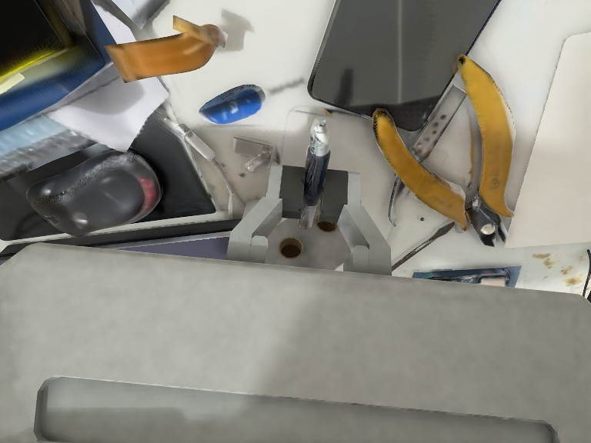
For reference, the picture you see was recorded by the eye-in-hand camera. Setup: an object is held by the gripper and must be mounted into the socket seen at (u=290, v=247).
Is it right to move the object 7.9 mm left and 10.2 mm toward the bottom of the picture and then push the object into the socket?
Not yet. Tilt the object's rear end 8° toward the bottom of the picture, pivoting on its leading end. Then make that move, and push it straight in.
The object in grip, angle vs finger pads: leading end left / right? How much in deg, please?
1° right
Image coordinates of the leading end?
(304, 224)
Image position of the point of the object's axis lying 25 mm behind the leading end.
(307, 203)
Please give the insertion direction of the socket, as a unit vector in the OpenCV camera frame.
[-0.01, 0.29, 0.96]
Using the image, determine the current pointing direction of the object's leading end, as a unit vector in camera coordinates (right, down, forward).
[-0.03, 0.42, 0.91]
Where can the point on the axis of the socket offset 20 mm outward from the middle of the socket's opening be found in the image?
(290, 239)
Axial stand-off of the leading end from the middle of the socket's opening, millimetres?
Can't tell exactly when looking along the axis: probably 10 to 31 mm. A side view would help.
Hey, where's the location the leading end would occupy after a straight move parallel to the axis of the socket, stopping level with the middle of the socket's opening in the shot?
(304, 230)
